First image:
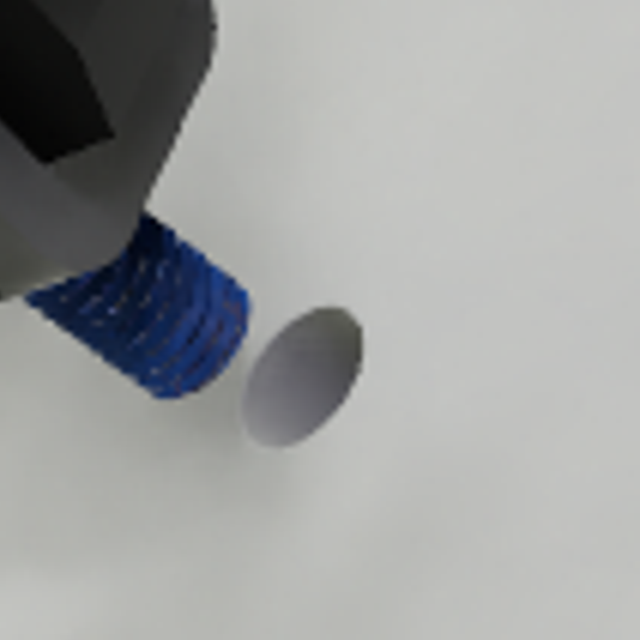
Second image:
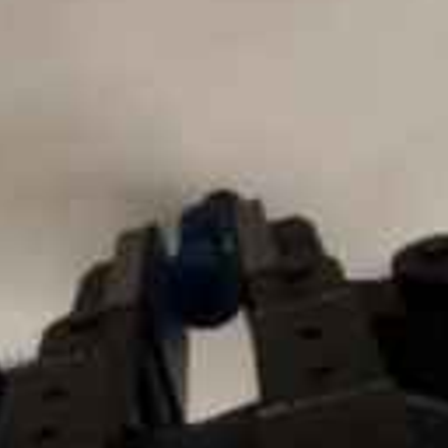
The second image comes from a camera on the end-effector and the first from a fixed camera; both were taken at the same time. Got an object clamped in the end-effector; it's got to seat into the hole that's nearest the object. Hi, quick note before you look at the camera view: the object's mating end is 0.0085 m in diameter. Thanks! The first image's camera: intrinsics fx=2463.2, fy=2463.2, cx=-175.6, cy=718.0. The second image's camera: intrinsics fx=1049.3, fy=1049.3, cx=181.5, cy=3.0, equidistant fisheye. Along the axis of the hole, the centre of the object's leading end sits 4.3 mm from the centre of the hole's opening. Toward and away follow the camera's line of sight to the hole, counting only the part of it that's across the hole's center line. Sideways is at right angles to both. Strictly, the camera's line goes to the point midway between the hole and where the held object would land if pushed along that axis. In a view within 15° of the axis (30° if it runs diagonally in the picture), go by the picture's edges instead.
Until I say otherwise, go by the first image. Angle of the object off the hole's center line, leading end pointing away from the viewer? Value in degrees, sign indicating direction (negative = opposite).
-3

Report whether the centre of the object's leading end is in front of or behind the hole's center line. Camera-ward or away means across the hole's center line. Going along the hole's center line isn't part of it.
Behind

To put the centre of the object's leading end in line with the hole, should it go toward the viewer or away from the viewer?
Toward
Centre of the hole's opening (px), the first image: (299, 376)
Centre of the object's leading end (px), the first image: (200, 343)
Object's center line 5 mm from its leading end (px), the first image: (141, 300)
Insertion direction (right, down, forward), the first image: [0.75, 0.38, 0.53]
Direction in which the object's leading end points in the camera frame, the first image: [0.76, 0.42, 0.50]
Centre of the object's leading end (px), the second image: (201, 223)
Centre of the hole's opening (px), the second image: (222, 211)
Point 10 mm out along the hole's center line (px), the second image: (226, 237)
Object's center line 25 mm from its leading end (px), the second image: (205, 291)
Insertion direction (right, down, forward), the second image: [-0.05, -0.30, 0.95]
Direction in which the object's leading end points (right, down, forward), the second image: [-0.01, -0.26, 0.96]
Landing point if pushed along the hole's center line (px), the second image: (199, 212)
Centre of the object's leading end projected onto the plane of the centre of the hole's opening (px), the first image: (249, 376)
